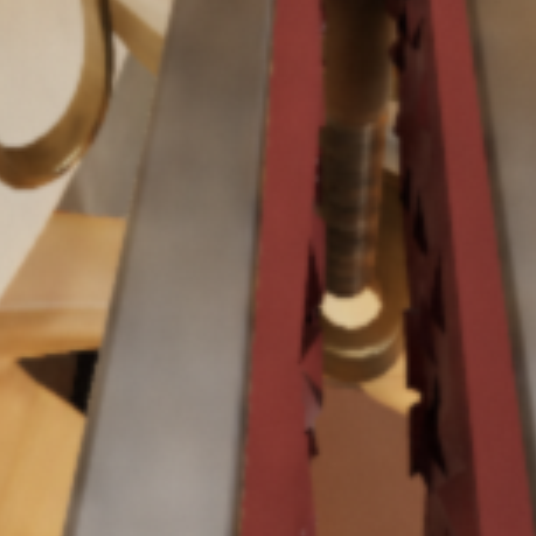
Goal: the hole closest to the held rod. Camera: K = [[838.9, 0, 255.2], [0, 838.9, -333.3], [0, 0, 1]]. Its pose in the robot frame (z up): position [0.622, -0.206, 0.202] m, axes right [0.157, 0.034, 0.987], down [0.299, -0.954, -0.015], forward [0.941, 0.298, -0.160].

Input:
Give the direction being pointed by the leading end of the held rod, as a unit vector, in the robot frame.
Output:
[0.68, -0.73, -0.08]

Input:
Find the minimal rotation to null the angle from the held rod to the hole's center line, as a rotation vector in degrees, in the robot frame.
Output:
[-4, -3, -4]

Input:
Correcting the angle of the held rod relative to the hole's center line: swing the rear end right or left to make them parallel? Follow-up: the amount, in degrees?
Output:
Left, 4 degrees

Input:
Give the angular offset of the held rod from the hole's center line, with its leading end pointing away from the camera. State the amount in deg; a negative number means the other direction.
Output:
4

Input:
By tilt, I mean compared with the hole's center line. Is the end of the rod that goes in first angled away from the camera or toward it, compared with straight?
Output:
away

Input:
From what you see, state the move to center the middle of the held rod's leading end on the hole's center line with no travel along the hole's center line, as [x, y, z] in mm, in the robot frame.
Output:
[0.1, 0.1, 0.6]
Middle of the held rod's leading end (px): [341, 268]
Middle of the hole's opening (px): [349, 289]
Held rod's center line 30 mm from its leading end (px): [355, 61]
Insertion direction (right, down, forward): [0.07, 0.93, 0.36]
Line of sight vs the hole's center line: 32 degrees

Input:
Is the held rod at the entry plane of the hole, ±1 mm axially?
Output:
No
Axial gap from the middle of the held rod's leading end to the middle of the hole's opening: 3.4 mm
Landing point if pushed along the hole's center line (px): [343, 291]
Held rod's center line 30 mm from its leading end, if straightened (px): [329, 39]
